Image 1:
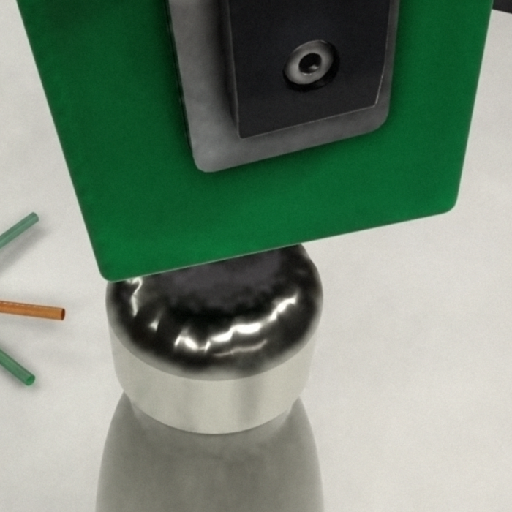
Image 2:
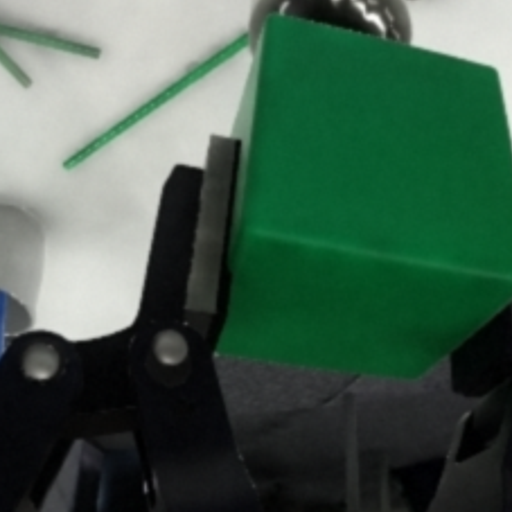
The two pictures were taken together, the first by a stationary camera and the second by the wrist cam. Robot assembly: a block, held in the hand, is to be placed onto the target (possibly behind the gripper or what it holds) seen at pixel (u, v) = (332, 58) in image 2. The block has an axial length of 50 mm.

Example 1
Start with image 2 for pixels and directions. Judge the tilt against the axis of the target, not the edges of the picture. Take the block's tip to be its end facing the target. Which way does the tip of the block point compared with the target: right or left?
Right
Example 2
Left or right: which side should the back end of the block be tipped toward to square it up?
Right
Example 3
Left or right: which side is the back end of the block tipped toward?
Left
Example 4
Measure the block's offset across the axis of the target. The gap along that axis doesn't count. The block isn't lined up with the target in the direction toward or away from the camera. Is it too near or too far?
Too near
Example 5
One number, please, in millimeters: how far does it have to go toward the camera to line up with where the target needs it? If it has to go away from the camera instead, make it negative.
-2.9 mm
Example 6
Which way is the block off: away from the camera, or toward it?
toward
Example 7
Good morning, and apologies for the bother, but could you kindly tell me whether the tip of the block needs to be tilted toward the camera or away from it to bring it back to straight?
Away
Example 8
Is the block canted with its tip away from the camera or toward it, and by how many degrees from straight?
Tip toward the camera, 6°
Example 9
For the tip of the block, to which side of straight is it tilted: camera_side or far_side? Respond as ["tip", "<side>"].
["tip", "camera_side"]
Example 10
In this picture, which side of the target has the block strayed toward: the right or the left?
It has strayed toward the right.
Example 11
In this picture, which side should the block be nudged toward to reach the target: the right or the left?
It should be nudged toward the left.
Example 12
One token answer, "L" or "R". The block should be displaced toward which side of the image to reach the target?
L
